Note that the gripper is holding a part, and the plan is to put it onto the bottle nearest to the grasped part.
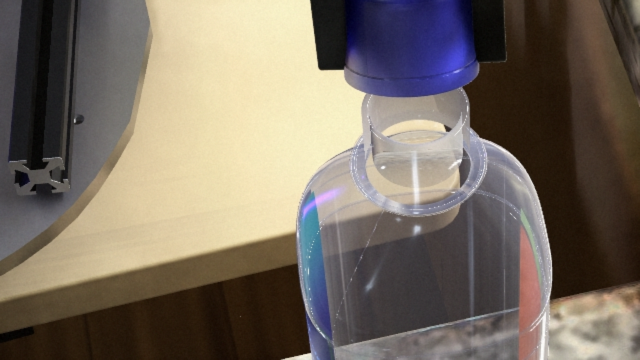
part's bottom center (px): x=411, y=73
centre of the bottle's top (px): x=415, y=108
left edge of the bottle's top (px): x=360, y=111
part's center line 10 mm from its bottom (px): x=409, y=31
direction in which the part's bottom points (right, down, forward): [0.07, 0.91, 0.40]
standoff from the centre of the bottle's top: 11 mm
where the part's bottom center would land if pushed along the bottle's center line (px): x=413, y=106
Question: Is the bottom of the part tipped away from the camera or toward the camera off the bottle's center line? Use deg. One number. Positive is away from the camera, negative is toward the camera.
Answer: -27
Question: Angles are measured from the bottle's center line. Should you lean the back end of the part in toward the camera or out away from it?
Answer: toward
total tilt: 27 deg
